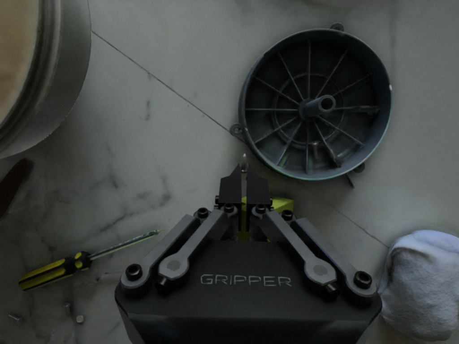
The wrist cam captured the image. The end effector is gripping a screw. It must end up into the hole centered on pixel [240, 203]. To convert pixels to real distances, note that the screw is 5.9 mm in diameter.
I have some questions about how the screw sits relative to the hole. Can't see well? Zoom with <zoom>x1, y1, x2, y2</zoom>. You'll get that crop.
<zoom>190, 120, 290, 220</zoom>
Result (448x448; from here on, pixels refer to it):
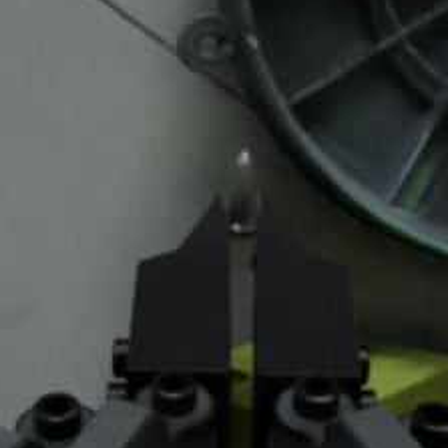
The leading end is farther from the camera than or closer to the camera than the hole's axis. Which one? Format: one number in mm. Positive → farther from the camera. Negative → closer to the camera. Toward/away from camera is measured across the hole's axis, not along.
8
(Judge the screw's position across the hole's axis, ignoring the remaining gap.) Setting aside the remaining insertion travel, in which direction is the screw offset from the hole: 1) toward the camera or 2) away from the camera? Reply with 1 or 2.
2
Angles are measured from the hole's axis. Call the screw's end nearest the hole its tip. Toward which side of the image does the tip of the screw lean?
Left
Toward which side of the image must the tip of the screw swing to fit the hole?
Right
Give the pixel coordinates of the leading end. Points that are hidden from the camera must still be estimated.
(235, 239)
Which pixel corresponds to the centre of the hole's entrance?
(224, 374)
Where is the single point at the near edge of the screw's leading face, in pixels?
(235, 242)
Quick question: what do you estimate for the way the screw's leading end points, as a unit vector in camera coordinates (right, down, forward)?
[-0.10, 0.99, 0.14]
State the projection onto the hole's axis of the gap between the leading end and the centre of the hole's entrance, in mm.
21 mm
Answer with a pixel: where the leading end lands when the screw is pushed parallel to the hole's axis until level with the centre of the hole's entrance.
(226, 361)
